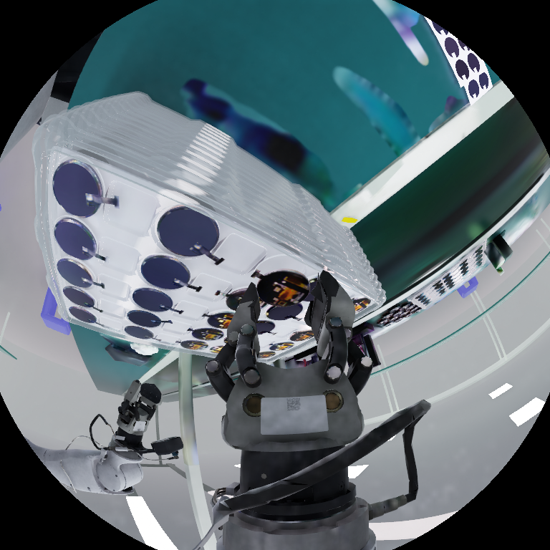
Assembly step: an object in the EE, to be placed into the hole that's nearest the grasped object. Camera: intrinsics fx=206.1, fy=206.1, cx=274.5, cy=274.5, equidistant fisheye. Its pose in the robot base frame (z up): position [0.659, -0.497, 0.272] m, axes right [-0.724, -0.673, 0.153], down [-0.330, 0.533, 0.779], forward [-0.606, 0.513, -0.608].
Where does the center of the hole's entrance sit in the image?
[280, 274]

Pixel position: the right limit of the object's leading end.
[309, 284]

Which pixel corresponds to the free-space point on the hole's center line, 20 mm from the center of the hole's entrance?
[284, 293]

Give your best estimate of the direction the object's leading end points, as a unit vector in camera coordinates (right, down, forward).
[-0.01, -0.69, 0.72]

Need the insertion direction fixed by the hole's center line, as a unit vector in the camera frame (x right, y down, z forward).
[-0.15, -0.78, 0.61]

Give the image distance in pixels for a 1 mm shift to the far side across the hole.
0.7

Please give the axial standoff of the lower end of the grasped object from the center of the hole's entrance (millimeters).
14.9

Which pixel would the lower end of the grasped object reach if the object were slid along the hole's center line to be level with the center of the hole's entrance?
[280, 274]

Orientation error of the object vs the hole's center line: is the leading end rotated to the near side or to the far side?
Far side

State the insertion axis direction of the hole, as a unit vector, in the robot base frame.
[0.00, 0.00, -1.00]

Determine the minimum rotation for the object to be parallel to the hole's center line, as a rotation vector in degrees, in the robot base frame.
[0, -12, 0]

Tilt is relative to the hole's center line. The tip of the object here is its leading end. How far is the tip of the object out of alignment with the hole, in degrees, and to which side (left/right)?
7 degrees, right
